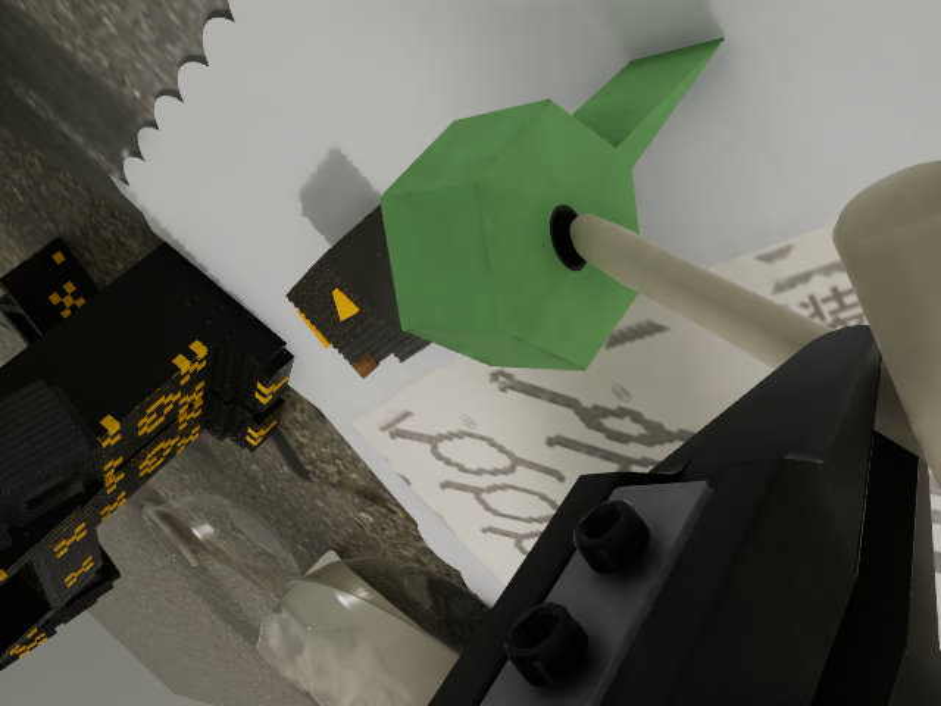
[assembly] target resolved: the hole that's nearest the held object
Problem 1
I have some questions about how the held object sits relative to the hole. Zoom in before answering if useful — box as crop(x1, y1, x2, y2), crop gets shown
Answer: crop(470, 70, 790, 390)
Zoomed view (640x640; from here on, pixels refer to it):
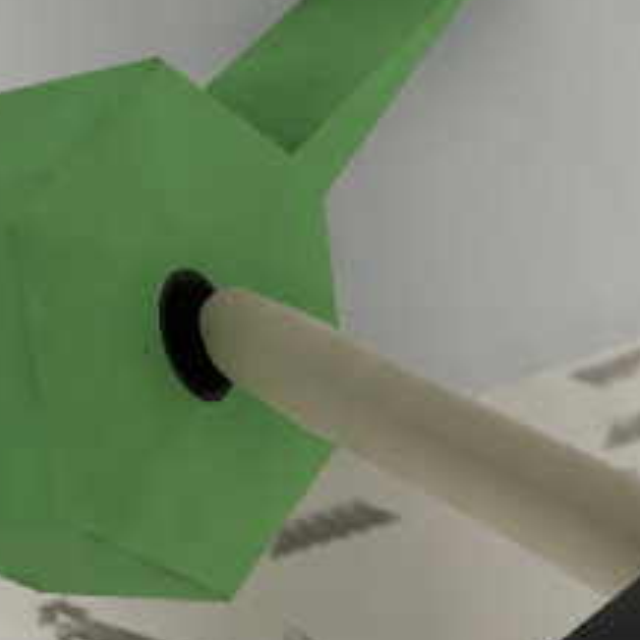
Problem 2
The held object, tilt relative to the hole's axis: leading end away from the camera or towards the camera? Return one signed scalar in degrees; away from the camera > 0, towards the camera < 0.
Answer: 34.9
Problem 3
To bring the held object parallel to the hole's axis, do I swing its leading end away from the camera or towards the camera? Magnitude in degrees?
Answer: Towards, 34.9 degrees
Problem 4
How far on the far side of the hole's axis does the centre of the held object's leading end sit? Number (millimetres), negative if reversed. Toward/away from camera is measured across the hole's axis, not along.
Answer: 0.2
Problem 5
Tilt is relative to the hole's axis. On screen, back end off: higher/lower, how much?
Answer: Lower, 9.7°
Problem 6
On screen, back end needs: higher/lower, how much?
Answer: Higher, 9.7°
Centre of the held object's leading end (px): [227, 329]
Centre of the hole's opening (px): [199, 336]
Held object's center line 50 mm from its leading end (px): [401, 418]
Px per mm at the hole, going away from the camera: 6.0
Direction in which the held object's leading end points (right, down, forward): [-0.17, -0.27, 0.95]
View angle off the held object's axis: 18.5 degrees
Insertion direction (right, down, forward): [-0.69, -0.02, 0.72]
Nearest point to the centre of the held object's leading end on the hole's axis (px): [226, 333]
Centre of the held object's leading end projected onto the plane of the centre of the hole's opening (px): [199, 331]
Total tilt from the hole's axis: 36.1 degrees
